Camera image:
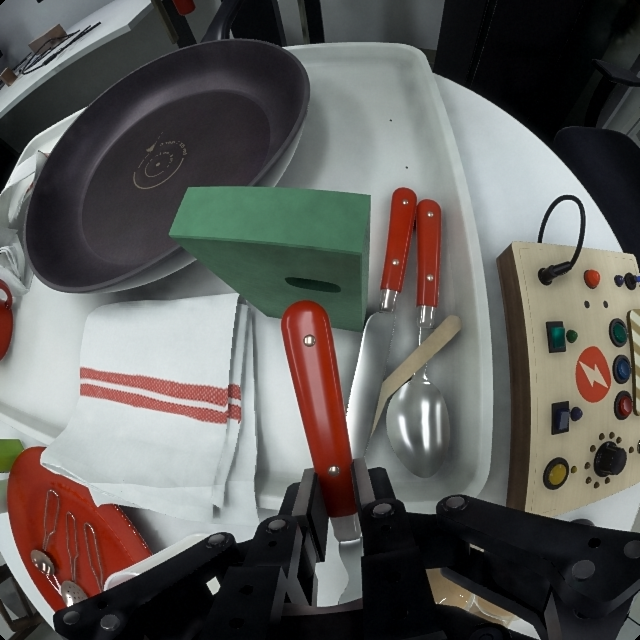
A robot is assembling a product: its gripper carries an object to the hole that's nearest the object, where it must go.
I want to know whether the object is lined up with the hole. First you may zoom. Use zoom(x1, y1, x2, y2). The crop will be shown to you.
zoom(170, 260, 400, 490)
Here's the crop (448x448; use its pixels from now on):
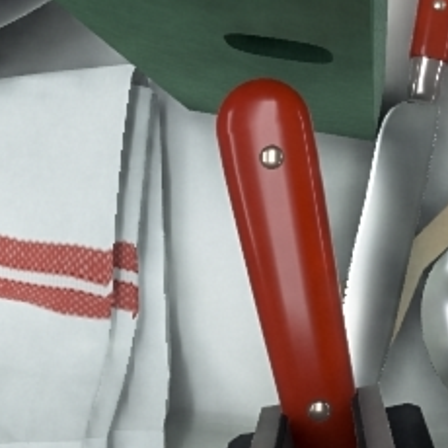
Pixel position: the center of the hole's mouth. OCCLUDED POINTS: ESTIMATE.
(278, 49)
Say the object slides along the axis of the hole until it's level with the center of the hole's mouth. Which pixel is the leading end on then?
(262, 48)
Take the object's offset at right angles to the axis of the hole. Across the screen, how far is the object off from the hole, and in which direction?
3 mm to the left
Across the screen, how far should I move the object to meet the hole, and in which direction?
3 mm to the right
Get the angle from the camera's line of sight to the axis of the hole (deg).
73 degrees
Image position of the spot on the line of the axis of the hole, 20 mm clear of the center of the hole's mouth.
(257, 144)
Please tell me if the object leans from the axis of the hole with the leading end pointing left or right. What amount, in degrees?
Left, 23 degrees
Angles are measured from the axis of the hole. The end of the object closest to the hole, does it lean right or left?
It leans left.
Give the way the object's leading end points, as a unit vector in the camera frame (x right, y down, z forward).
[-0.20, -0.96, 0.19]
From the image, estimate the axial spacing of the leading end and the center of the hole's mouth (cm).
0.7 cm
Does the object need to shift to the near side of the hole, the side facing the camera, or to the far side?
near
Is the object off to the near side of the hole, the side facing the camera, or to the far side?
far
